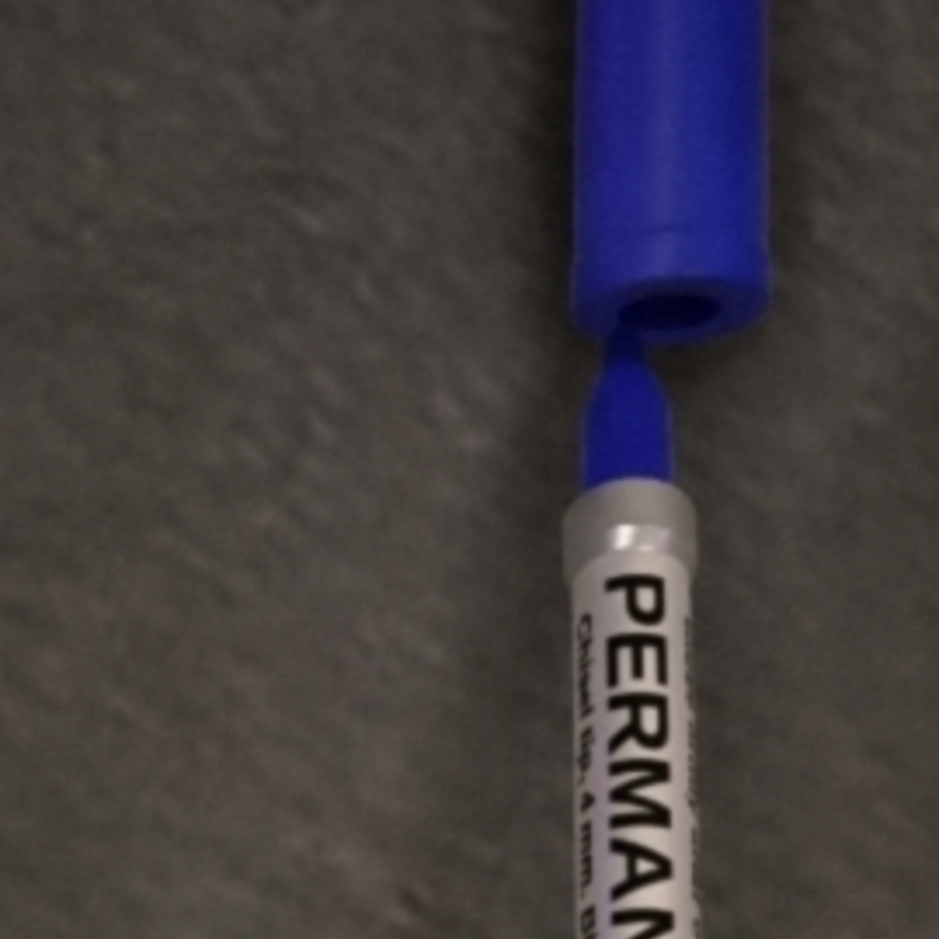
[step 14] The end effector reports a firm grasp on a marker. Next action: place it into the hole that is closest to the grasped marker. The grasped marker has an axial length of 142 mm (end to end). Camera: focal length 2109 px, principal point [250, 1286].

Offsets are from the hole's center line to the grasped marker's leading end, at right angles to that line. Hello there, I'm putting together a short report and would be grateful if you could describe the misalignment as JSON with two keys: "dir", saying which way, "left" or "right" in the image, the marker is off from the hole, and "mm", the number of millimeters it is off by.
{"dir": "left", "mm": 4}

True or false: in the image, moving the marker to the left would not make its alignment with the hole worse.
False

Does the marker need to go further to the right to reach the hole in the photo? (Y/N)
Y

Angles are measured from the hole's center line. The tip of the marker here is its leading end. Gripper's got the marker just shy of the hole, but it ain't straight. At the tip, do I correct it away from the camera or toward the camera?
Toward

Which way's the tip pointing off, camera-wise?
Away from the camera.

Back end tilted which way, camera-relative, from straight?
Toward the camera.

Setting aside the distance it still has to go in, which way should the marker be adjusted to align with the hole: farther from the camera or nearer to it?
Farther

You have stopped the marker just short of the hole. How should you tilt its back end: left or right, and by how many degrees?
Left, 2°
